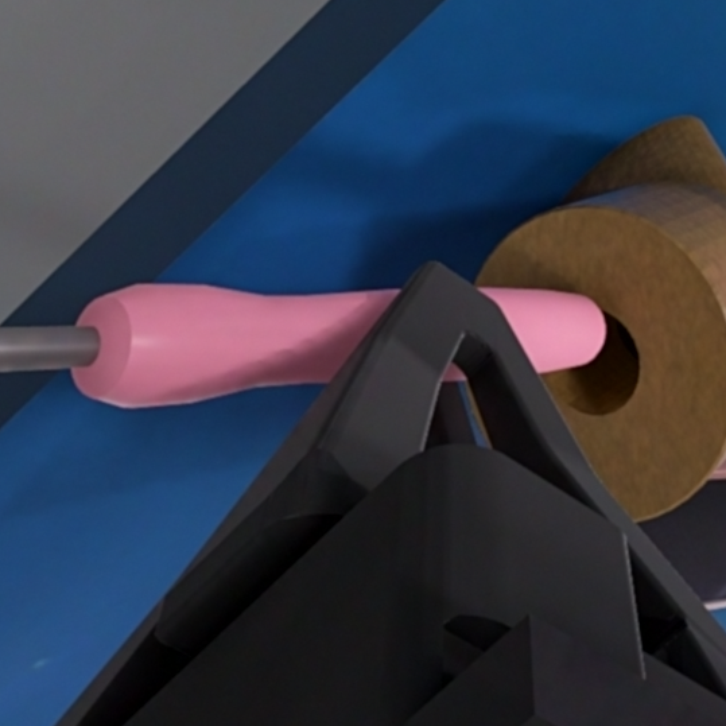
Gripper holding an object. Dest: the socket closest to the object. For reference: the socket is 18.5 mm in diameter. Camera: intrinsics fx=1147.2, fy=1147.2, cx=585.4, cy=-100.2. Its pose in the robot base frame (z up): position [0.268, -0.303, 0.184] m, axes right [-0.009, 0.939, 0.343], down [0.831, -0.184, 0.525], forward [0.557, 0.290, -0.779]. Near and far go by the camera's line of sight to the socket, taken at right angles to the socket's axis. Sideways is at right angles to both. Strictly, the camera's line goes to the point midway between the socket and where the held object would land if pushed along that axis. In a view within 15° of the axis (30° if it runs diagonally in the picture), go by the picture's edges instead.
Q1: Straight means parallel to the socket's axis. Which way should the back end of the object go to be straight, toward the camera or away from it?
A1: Toward the camera, by 3°.

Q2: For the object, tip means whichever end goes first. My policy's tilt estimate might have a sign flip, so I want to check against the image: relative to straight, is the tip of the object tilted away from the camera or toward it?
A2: The tip is tilted toward the camera.

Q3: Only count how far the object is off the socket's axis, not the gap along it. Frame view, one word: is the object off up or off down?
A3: up

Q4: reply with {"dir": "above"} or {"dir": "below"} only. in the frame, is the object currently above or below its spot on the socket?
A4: {"dir": "above"}

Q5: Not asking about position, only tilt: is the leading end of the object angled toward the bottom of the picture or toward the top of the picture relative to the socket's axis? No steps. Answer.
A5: Down

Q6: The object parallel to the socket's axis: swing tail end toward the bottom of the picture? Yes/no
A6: Yes

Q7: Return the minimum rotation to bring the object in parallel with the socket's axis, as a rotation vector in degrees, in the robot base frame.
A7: [-10, 10, 0]

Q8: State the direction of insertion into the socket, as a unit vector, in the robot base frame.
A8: [0.61, 0.61, -0.51]

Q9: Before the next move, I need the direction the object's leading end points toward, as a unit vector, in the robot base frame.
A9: [0.67, 0.68, -0.29]
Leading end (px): (580, 329)
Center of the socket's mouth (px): (592, 361)
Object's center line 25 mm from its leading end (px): (497, 332)
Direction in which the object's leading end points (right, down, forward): [0.53, 0.28, 0.80]
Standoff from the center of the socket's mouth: 3.2 mm
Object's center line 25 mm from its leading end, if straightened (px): (517, 363)
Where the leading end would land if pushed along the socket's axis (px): (587, 325)
